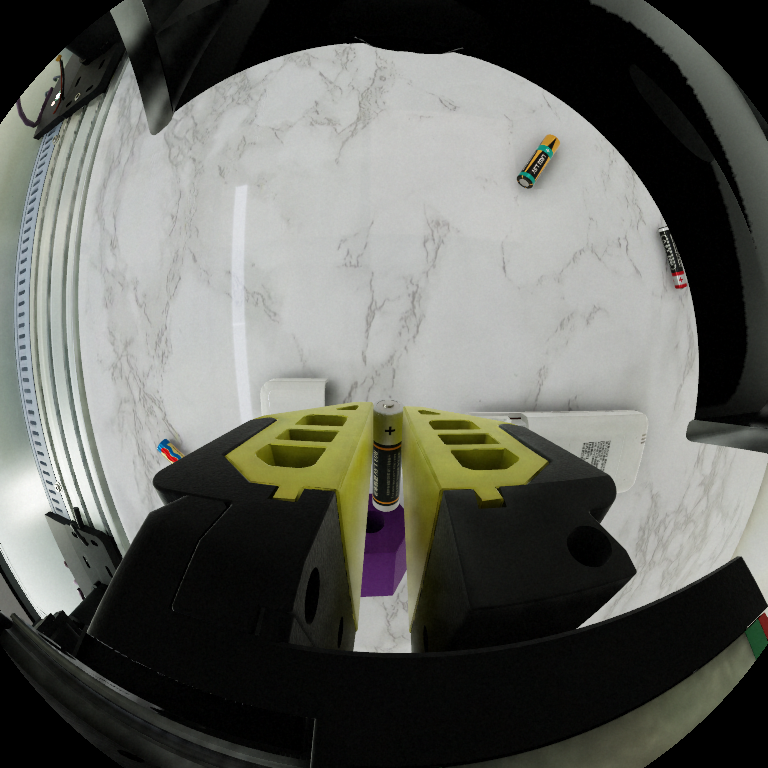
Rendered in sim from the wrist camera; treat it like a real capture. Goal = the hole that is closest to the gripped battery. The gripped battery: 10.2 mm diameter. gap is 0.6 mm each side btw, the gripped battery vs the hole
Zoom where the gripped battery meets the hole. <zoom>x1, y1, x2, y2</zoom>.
<zoom>330, 400, 500, 570</zoom>
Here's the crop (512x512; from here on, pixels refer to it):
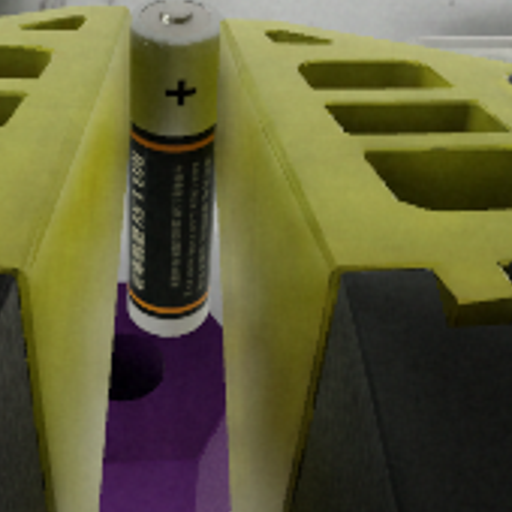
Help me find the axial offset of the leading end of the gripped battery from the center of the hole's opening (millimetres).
12
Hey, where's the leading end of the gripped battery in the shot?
(168, 310)
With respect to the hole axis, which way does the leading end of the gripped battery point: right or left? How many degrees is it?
0.8° left
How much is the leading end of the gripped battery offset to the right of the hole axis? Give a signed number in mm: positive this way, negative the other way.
6
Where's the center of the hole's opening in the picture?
(123, 366)
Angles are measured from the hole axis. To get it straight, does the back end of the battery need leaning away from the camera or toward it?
Toward the camera
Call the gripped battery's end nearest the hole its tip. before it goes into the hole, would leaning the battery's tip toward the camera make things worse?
yes
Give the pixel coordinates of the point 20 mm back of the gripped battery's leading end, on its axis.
(171, 193)
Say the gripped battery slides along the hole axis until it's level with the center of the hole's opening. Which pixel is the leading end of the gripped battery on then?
(167, 362)
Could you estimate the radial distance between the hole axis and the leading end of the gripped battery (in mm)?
6
